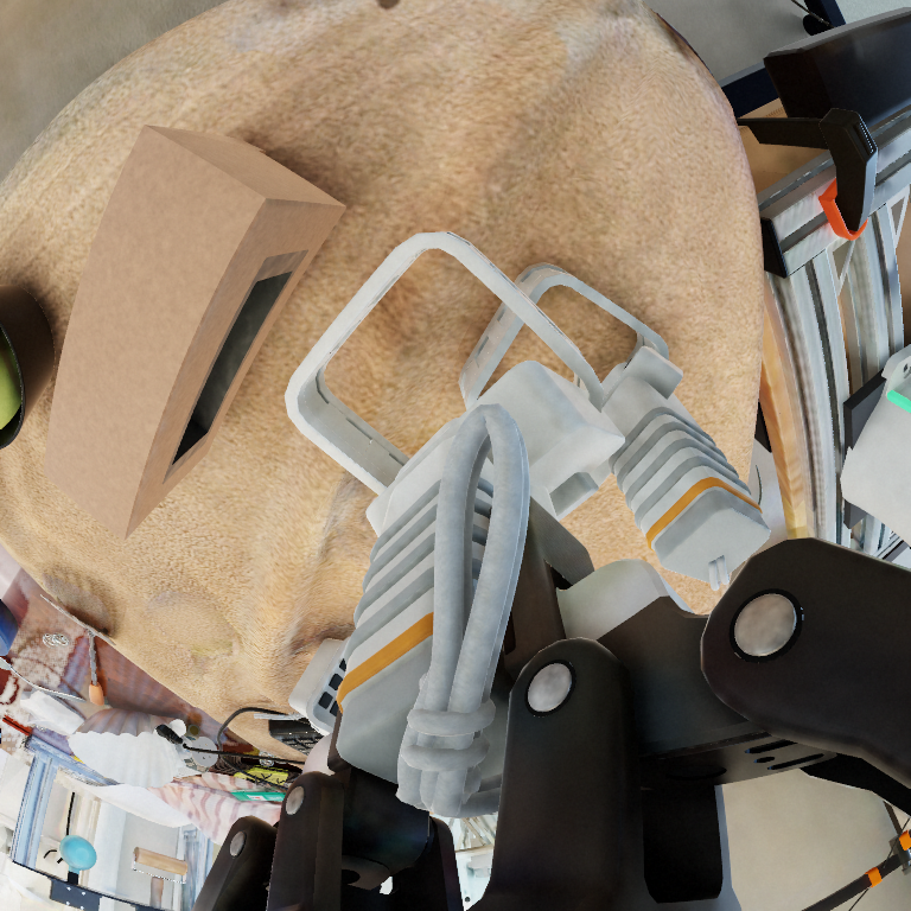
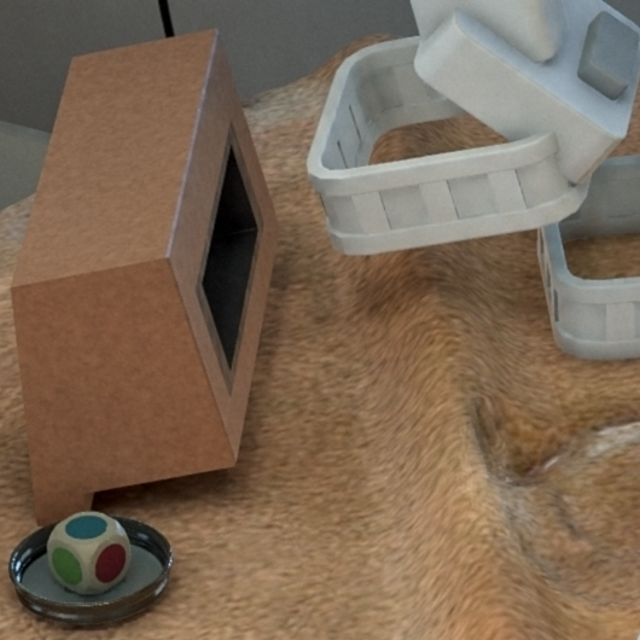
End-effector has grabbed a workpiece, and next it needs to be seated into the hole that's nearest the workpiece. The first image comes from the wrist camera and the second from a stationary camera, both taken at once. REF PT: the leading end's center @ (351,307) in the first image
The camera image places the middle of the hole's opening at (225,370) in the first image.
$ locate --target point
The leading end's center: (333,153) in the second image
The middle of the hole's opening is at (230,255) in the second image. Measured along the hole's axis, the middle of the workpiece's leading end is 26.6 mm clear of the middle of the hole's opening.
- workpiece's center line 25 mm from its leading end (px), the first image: (411,359)
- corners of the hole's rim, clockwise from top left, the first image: (256,281), (293,270), (208,432), (171,466)
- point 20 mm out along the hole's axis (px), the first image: (269,401)
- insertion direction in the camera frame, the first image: [-0.79, -0.56, -0.25]
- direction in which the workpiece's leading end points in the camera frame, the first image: [-0.73, -0.62, -0.27]
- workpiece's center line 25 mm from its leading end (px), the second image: (415,140)
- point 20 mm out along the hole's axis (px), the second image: (298,242)
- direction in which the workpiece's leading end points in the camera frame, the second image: [-0.94, 0.14, 0.31]
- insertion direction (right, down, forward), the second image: [-0.96, 0.17, 0.23]
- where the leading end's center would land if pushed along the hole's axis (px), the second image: (245,171)
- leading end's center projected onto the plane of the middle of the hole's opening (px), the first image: (283,260)
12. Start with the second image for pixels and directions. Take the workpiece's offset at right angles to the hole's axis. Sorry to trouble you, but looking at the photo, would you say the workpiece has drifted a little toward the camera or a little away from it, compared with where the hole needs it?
away
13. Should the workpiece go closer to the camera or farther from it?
Closer
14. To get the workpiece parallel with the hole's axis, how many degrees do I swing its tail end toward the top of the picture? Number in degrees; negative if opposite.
2
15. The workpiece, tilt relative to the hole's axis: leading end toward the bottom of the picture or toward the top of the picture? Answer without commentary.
up
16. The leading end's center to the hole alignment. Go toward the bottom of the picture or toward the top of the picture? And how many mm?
23 mm down
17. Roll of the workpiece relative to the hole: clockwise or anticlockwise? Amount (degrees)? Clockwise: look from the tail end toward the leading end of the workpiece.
1° anticlockwise
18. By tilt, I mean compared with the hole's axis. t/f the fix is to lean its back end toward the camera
false
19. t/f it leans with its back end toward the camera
true
